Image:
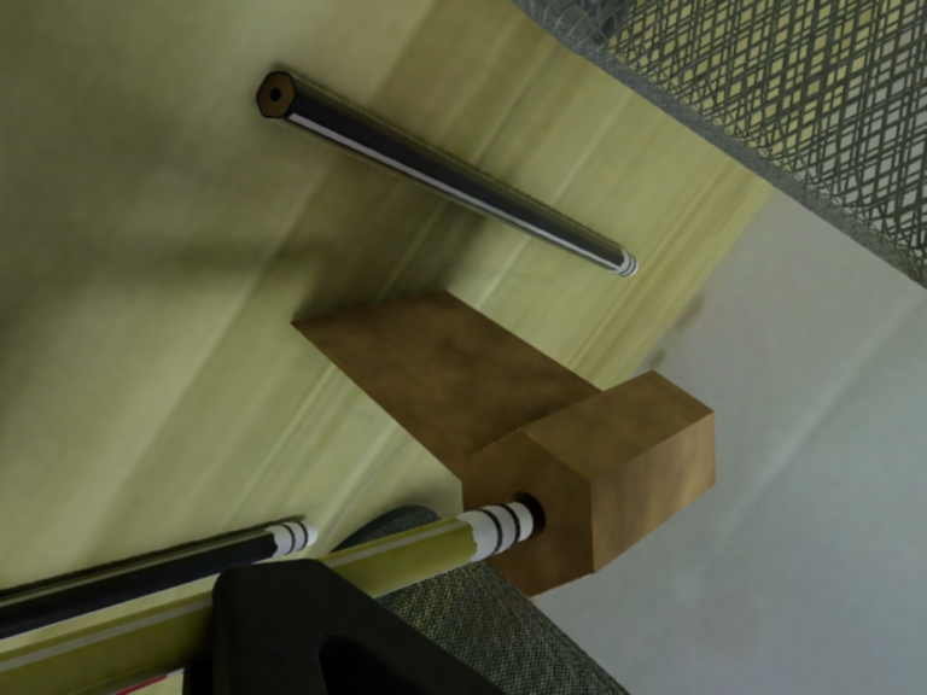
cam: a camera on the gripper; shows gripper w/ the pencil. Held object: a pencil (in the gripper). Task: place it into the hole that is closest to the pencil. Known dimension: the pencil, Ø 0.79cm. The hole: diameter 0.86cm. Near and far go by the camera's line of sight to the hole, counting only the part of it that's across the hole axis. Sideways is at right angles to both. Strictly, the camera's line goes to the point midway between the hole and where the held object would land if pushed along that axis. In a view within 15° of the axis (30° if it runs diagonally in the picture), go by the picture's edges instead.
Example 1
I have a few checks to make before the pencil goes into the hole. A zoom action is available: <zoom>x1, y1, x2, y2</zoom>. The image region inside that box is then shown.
<zoom>360, 450, 570, 660</zoom>
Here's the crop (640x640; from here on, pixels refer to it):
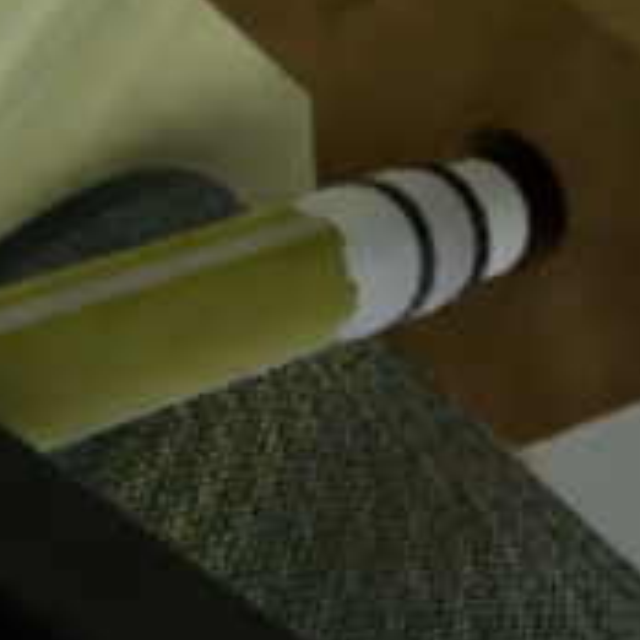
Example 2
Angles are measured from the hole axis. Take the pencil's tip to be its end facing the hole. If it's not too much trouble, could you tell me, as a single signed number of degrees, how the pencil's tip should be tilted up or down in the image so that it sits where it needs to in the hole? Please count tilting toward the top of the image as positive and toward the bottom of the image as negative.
+7°
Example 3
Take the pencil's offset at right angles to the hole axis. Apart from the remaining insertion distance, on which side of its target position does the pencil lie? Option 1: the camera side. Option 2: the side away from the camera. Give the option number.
2
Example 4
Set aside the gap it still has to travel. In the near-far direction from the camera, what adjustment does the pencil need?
Move it nearer the camera.
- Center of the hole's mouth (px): (501, 199)
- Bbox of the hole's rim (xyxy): [438, 125, 566, 272]
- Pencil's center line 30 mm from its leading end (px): (136, 331)
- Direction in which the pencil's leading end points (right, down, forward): [0.61, -0.05, 0.79]
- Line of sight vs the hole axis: 39°
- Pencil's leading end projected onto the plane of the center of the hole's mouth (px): (492, 211)
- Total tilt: 7°
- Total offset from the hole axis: 1 mm
